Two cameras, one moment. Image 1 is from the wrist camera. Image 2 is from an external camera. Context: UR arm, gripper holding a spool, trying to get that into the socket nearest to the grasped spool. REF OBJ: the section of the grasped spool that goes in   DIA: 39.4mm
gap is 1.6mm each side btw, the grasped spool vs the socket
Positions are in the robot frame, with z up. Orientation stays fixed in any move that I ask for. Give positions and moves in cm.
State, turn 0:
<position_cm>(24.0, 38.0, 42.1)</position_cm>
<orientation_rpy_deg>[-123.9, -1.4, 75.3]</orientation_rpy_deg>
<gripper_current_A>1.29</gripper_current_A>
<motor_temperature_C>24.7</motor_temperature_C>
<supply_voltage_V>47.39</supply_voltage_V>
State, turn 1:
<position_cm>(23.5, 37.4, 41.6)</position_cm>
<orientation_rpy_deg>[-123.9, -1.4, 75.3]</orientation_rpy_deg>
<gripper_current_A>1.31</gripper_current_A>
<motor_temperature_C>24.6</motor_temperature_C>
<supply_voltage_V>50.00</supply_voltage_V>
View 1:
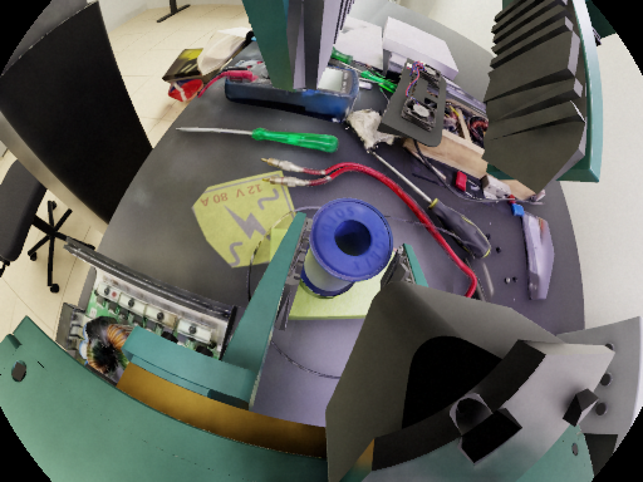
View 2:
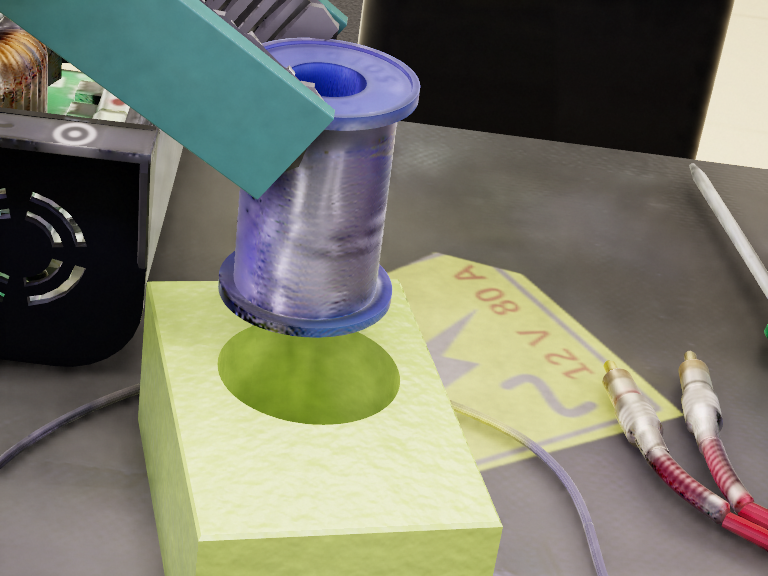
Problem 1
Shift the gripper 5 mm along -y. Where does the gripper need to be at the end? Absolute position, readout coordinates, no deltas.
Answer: (23.5, 36.9, 41.6)

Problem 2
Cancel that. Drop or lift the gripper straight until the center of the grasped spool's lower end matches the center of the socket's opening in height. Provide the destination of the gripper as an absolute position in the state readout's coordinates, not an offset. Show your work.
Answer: Now at (23.5, 37.4, 41.6)
Move by (0.0, 0.0, -2.1)
x: 23.5 + 0.0 = 23.5
y: 37.4 + 0.0 = 37.4
z: 41.6 - 2.1 = 39.5
Answer: (23.5, 37.4, 39.5)

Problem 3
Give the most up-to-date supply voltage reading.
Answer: 50.00 V
